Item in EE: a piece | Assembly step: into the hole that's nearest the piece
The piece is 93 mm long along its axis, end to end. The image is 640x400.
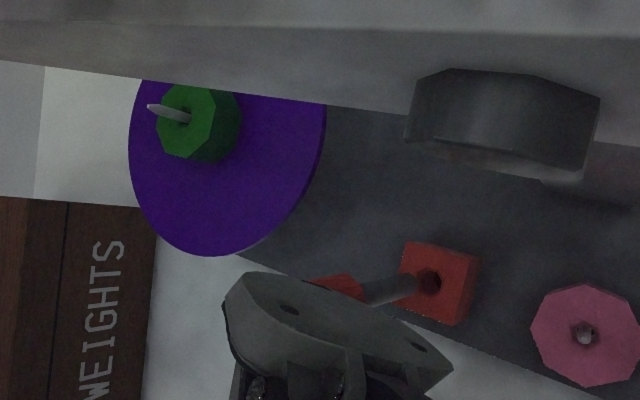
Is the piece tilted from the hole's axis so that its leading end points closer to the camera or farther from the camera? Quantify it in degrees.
Closer, 12.1 deg

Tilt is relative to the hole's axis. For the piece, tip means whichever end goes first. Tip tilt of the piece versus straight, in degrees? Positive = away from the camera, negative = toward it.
-12.1°

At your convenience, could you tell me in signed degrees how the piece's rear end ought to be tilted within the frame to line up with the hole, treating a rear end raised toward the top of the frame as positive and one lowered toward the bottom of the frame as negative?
+1.6°

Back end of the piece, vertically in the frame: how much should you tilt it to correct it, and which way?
1.6°, up

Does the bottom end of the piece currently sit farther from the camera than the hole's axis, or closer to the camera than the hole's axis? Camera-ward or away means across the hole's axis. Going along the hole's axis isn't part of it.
Farther

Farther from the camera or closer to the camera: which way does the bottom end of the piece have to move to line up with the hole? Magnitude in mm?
Closer, 2.1 mm

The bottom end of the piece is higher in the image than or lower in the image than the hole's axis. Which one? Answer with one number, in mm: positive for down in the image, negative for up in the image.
-1.6

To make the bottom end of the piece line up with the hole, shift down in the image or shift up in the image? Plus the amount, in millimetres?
Down, 1.6 mm

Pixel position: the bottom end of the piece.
[412, 282]

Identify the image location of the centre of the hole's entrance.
[428, 282]

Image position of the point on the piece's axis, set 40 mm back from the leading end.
[358, 297]

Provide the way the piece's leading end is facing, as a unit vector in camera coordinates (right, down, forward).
[0.67, -0.01, 0.74]

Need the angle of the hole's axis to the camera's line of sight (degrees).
18.1 deg

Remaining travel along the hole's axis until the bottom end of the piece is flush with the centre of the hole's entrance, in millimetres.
16.4 mm

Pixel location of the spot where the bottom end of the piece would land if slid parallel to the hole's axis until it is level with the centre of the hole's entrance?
[423, 280]
